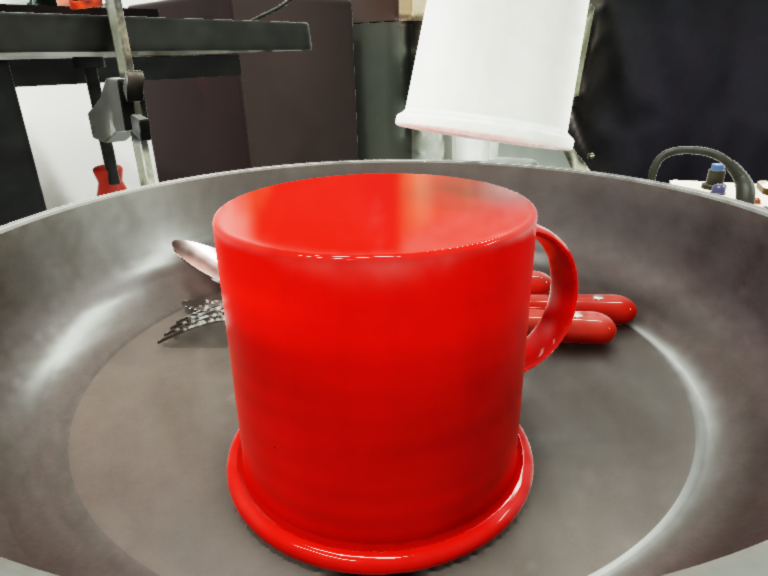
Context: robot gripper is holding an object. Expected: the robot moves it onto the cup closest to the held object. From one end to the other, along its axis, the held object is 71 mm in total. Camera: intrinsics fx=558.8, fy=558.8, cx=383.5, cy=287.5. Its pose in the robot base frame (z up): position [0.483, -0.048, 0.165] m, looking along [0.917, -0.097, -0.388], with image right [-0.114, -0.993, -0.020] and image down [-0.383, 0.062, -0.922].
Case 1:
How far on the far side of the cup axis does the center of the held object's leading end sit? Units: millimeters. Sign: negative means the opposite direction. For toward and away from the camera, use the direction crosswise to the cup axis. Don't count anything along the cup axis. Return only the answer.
13.1
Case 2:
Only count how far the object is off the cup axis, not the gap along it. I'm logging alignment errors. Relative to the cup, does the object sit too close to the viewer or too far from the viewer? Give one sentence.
It sits too far from the viewer.
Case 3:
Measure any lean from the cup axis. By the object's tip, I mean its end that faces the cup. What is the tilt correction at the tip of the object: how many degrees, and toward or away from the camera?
9° away from the camera
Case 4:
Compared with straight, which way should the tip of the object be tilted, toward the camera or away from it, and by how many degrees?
Away from the camera, 9°
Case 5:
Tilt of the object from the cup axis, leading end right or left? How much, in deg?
Left, 9 degrees
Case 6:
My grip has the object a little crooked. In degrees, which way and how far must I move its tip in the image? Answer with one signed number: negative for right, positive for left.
-9°
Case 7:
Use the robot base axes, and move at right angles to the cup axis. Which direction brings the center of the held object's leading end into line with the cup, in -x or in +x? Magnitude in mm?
-x, 7.6 mm
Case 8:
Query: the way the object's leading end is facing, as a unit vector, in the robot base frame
[-0.12, 0.18, -0.98]
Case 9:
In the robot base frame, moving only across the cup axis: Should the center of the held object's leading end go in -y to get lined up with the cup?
No
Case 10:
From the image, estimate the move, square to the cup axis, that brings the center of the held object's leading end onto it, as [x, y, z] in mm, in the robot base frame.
[-7.6, 29.5, 0.0]
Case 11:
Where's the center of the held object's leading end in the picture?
[481, 137]
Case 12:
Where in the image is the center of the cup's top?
[375, 203]
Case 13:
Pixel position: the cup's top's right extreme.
[536, 203]
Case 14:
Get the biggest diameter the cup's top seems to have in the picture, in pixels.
326 px
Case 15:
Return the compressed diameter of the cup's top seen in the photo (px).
84 px
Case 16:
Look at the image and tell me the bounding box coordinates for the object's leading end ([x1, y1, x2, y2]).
[394, 124, 572, 150]
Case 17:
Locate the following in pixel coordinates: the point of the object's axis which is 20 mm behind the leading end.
[496, 57]
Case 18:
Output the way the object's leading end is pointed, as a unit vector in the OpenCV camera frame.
[-0.14, 0.96, 0.25]
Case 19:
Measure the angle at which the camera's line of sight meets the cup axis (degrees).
76 degrees
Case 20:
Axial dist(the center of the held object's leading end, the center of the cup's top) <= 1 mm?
No
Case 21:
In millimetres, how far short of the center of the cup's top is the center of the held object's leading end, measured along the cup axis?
14.4 mm
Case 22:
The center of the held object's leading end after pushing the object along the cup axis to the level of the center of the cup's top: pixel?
[479, 191]
